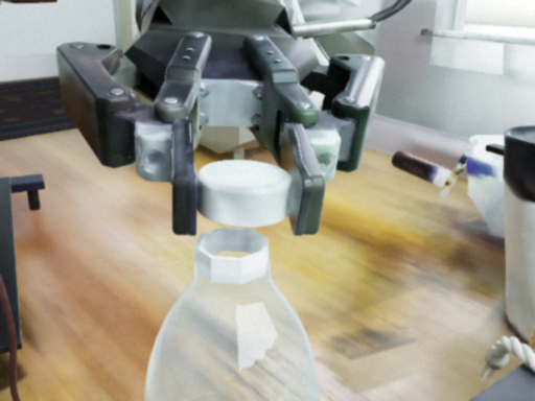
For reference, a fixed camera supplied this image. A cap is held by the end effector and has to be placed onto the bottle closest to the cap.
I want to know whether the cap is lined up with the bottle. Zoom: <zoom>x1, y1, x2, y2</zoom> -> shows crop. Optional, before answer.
<zoom>140, 130, 300, 290</zoom>
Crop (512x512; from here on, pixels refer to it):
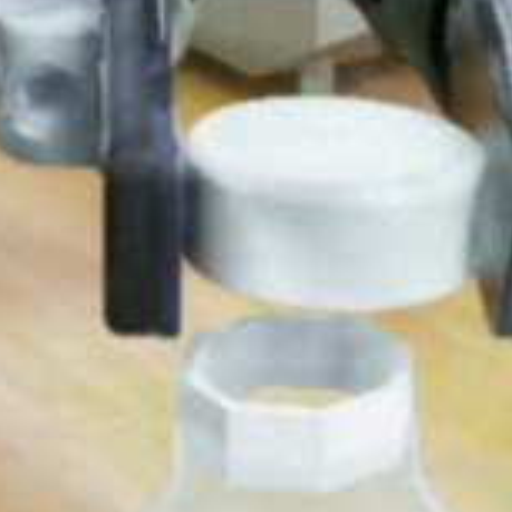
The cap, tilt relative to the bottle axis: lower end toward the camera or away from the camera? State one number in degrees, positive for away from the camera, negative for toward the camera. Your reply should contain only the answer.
-0.8
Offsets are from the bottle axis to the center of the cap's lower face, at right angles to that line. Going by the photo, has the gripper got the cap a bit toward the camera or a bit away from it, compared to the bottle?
A bit away from the camera, 2.7 mm.
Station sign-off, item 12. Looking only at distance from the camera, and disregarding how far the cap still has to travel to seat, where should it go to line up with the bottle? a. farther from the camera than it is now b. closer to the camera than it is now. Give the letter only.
b
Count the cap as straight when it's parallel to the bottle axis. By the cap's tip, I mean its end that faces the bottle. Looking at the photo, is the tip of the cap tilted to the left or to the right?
To the left.
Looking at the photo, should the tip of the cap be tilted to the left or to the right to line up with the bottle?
To the right.
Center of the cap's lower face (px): [329, 251]
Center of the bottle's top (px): [295, 359]
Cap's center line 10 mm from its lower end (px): [336, 157]
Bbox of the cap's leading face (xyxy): [179, 198, 478, 313]
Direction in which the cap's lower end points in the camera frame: [-0.08, 0.93, 0.36]
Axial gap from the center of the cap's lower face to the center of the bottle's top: 10.6 mm
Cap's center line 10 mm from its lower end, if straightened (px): [330, 157]
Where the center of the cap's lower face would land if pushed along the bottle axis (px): [329, 347]
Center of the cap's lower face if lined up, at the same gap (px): [294, 262]
